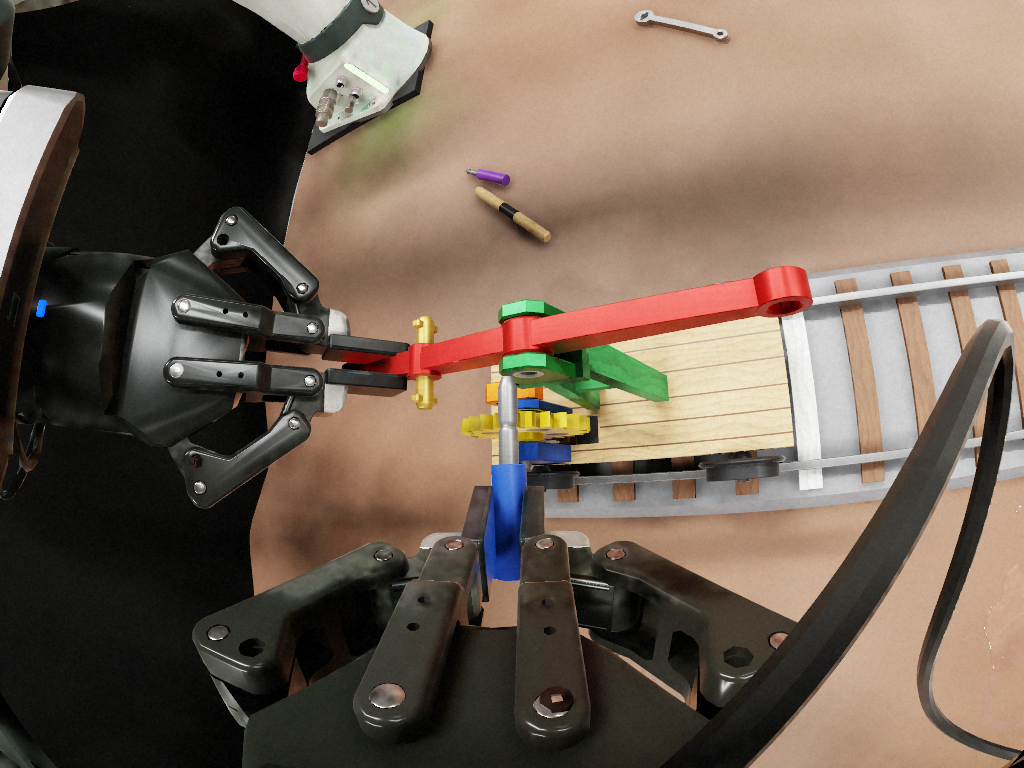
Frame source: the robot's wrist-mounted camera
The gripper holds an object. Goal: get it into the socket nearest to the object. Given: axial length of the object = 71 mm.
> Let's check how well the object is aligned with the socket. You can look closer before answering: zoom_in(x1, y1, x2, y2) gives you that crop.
zoom_in(450, 320, 580, 450)
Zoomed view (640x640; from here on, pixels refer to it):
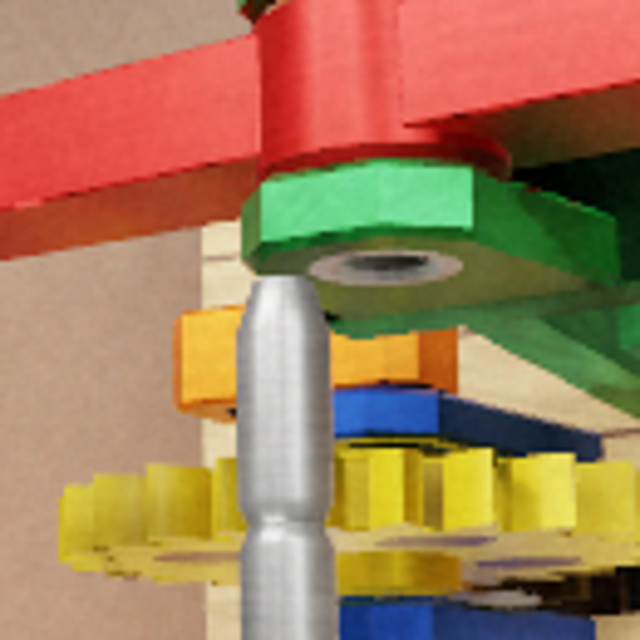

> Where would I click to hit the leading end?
(282, 282)

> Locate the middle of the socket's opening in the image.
(385, 266)

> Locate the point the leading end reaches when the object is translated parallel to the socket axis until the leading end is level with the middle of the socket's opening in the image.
(281, 243)

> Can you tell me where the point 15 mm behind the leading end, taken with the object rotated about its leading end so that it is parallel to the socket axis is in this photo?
(286, 485)

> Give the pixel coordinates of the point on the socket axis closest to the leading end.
(386, 304)

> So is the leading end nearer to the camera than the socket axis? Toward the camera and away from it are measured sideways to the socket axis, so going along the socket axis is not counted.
Yes

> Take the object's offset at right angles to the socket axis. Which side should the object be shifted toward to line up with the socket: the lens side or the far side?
the far side

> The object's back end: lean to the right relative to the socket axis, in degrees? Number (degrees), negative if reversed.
0

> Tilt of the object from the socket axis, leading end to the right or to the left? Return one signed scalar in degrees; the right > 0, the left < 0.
0

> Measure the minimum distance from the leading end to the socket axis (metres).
0.0115
